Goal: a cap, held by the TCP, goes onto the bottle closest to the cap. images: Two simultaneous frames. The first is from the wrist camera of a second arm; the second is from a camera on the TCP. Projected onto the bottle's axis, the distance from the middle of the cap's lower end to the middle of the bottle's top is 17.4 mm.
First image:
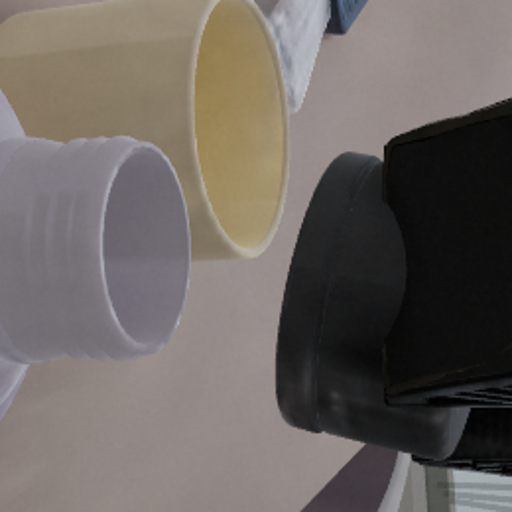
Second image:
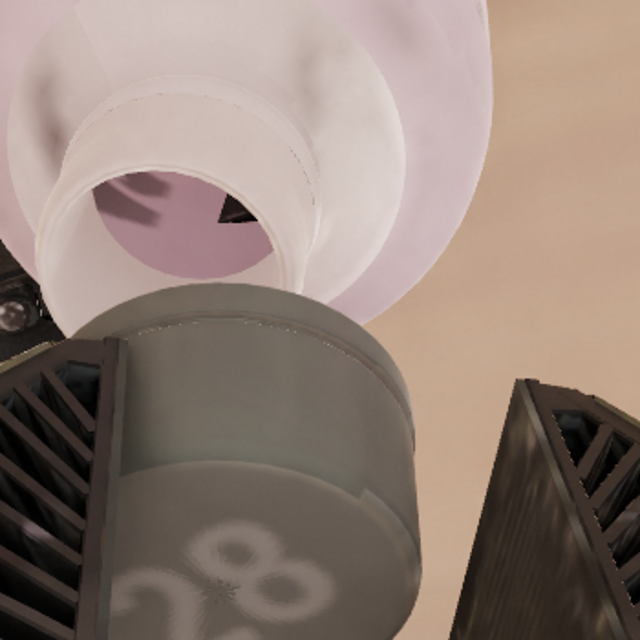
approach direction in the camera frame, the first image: [-0.88, 0.05, 0.47]
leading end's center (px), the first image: (319, 287)
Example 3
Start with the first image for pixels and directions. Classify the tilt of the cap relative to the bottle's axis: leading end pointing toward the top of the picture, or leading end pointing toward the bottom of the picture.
up
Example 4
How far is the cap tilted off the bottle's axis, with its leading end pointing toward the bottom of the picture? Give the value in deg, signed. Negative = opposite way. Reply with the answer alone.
-12.5
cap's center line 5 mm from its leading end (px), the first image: (363, 297)
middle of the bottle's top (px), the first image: (148, 247)
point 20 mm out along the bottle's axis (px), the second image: (122, 399)
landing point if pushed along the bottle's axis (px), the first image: (175, 286)
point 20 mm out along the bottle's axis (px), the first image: (320, 245)
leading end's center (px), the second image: (223, 419)
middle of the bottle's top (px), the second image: (163, 277)
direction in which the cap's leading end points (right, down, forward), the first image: [-0.89, -0.18, 0.42]
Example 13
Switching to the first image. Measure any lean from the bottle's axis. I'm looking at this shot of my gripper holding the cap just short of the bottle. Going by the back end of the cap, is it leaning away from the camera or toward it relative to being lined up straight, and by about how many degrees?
Away from the camera, 4.4°
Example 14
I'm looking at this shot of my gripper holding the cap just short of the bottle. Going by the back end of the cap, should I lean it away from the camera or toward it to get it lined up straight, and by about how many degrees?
Toward the camera, 4.4°
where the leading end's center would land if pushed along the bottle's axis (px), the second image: (247, 311)
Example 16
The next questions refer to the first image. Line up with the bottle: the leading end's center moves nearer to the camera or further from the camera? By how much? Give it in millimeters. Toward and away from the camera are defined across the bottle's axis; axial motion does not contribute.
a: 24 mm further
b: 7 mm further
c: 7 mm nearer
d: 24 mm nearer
c
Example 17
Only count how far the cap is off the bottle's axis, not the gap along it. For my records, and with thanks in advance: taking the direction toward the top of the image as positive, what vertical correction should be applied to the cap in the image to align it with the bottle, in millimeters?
+4 mm
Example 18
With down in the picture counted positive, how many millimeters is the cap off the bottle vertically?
4 mm
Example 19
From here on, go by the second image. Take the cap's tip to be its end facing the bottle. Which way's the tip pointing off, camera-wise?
Toward the camera.
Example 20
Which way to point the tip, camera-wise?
Away from the camera.
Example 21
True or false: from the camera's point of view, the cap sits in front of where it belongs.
False
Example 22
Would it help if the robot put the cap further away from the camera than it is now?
No
